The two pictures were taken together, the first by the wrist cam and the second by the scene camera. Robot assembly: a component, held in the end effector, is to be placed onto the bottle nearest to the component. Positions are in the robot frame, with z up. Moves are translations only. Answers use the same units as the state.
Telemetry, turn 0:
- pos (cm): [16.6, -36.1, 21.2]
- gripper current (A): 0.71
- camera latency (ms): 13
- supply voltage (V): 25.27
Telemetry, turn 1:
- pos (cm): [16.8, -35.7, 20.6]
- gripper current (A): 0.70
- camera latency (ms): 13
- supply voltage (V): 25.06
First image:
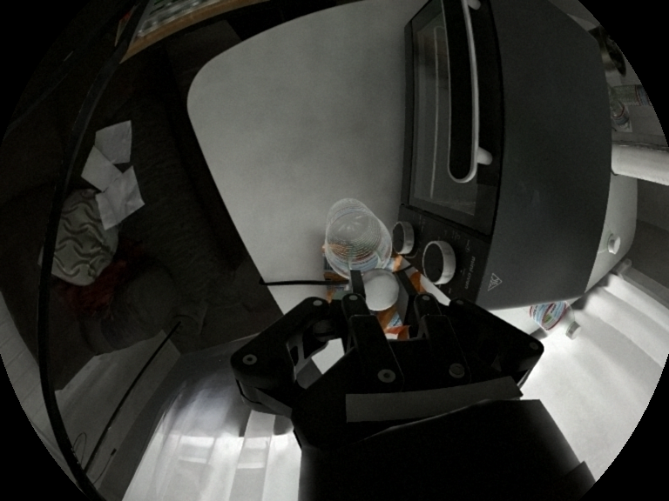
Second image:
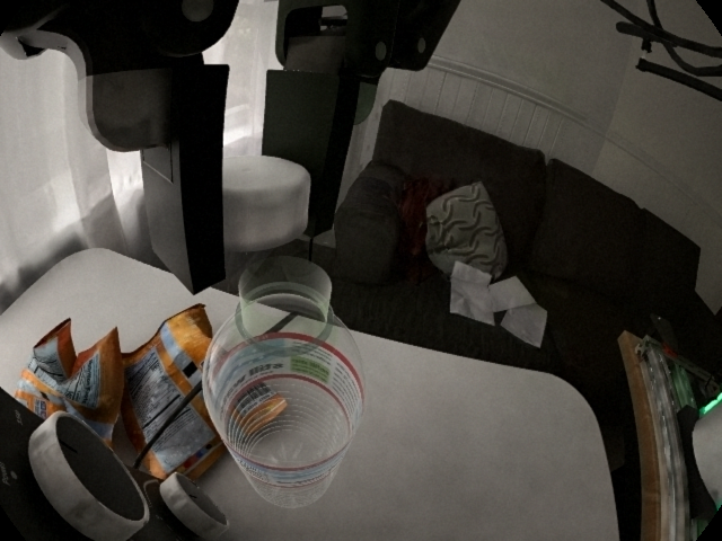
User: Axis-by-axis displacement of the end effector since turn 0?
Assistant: [0.2, 0.4, -0.6]

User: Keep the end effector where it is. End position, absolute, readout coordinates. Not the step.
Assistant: [16.8, -35.7, 20.6]
